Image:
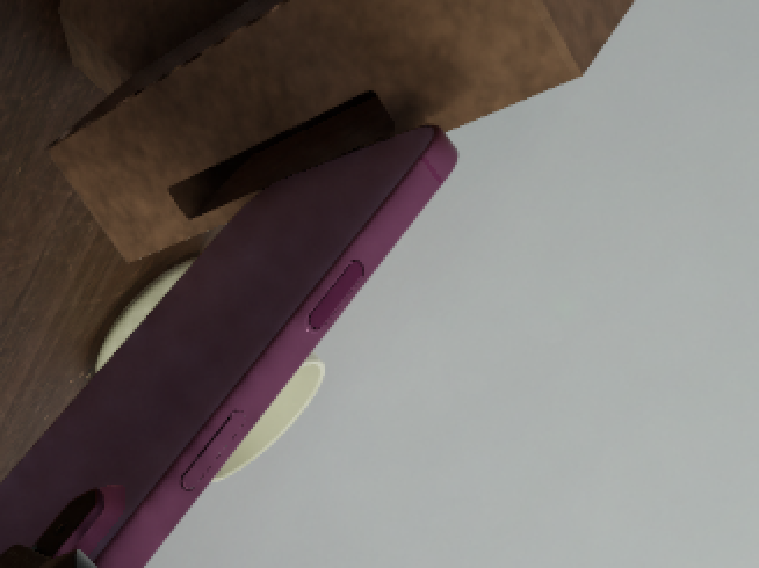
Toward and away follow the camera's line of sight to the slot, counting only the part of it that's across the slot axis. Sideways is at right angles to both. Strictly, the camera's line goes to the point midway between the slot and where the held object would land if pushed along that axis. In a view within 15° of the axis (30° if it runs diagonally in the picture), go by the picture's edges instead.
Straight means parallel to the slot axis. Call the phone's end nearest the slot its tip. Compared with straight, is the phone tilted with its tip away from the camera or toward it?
It's tilted with its tip toward the camera.
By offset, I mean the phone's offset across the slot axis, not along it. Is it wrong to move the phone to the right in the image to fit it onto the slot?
Yes
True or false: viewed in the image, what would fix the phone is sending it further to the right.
False
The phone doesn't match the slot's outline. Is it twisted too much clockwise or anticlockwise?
anticlockwise
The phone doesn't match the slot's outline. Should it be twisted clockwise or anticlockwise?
clockwise
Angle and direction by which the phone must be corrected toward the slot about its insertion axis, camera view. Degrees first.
2° clockwise
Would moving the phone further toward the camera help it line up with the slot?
No
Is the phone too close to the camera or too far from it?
Too close
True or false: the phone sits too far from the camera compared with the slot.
False
